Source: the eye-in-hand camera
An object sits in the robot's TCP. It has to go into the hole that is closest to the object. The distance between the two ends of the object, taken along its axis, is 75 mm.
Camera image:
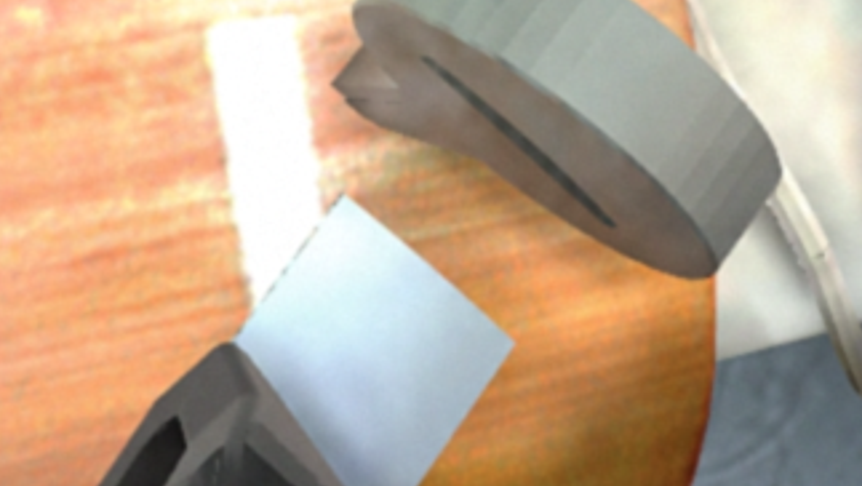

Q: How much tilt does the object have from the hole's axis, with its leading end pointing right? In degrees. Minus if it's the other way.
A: -1
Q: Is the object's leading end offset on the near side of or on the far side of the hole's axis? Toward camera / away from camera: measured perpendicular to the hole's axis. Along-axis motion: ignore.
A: Far side
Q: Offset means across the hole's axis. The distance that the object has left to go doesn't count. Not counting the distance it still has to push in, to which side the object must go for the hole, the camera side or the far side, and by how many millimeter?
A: To the camera side, 6.1 mm.
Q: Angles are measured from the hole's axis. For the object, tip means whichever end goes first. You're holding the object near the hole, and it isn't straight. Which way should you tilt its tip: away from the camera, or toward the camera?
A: toward
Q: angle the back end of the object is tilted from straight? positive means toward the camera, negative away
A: +4°
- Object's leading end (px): [431, 270]
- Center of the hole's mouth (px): [526, 145]
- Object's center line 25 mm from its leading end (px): [324, 417]
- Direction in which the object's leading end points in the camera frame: [0.58, -0.77, 0.25]
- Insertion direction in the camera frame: [0.60, -0.78, 0.18]
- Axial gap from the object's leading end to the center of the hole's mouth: 20.9 mm
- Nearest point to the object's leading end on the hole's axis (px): [435, 266]
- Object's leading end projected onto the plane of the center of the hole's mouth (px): [520, 152]
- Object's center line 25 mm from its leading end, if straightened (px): [321, 416]
